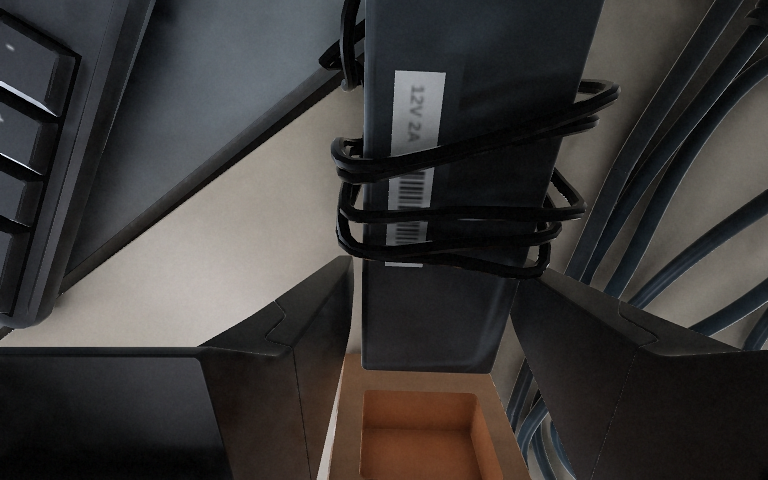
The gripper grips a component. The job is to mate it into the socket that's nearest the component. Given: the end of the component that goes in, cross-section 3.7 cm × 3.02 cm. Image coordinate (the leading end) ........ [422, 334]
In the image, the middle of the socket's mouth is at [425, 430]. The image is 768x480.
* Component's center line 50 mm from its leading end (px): [442, 188]
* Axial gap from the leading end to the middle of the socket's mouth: 27.4 mm
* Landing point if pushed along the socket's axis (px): [415, 402]
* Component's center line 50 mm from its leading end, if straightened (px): [439, 175]
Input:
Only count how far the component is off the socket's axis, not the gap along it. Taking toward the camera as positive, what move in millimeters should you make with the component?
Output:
10.5 mm
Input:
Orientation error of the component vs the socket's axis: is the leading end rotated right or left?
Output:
Left
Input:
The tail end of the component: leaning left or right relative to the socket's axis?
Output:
Right
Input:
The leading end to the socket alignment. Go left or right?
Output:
Right
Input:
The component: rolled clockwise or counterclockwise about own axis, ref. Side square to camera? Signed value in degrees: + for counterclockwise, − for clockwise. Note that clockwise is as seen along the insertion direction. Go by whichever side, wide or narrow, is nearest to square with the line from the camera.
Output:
10
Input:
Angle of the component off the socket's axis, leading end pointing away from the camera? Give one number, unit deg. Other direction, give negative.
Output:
12
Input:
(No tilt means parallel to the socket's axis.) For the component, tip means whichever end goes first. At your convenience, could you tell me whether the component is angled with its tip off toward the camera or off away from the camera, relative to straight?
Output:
Away
